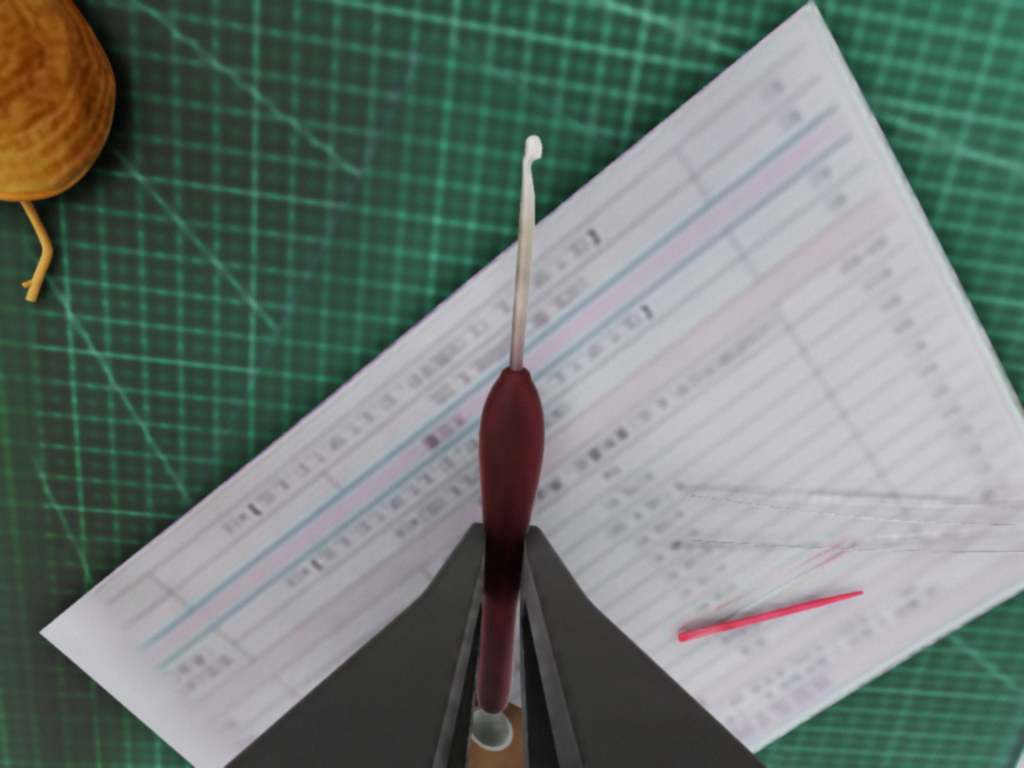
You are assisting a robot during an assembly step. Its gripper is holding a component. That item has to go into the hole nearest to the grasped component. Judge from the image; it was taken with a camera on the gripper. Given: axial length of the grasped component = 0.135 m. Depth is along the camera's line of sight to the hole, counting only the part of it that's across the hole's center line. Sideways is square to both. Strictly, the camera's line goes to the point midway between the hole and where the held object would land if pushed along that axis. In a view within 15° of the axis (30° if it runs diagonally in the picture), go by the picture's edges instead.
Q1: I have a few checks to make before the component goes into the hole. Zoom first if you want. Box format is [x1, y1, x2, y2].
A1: [430, 618, 580, 768]
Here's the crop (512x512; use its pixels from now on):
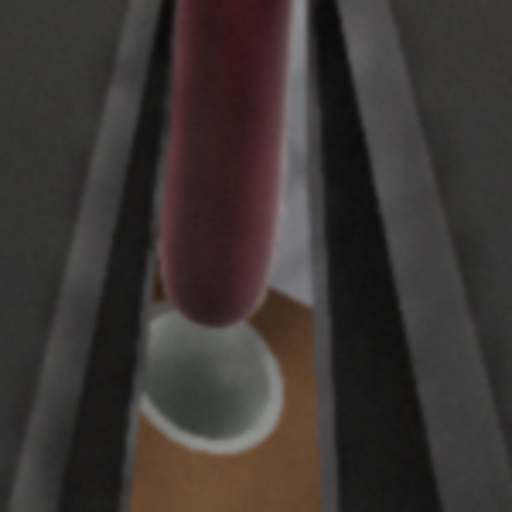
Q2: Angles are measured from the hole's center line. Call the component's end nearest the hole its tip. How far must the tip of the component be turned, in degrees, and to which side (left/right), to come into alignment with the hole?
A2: 16 degrees, left
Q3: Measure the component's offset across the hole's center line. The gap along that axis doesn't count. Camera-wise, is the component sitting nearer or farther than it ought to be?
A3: farther
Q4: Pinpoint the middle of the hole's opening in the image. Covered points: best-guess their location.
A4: (203, 373)
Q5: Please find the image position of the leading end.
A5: (213, 302)
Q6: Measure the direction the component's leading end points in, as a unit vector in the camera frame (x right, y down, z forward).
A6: [-0.06, 0.86, 0.50]
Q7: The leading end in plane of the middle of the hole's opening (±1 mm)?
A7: Yes
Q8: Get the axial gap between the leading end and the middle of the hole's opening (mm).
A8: 0.9 mm
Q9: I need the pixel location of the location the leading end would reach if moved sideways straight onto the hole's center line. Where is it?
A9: (208, 367)
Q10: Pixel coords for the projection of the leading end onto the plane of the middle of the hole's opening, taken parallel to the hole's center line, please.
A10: (209, 308)
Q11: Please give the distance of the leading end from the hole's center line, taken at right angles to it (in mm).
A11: 4.7 mm
